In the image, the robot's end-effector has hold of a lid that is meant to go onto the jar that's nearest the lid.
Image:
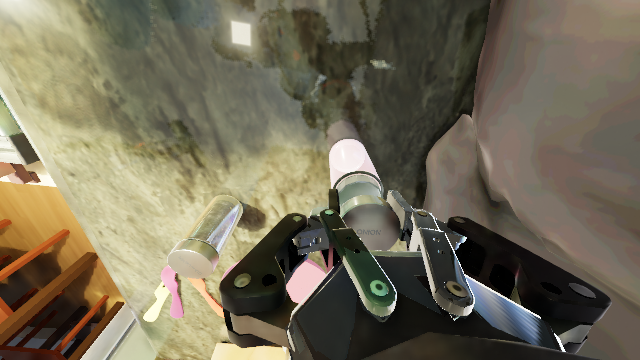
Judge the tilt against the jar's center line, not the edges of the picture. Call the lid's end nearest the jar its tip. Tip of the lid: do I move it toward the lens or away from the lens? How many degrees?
Toward the lens, 9°
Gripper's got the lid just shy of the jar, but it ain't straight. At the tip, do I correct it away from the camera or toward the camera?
Toward
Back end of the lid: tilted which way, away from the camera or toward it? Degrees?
Toward the camera, 9°
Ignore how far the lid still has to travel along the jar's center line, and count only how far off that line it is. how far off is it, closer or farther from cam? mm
farther, 5.2 mm
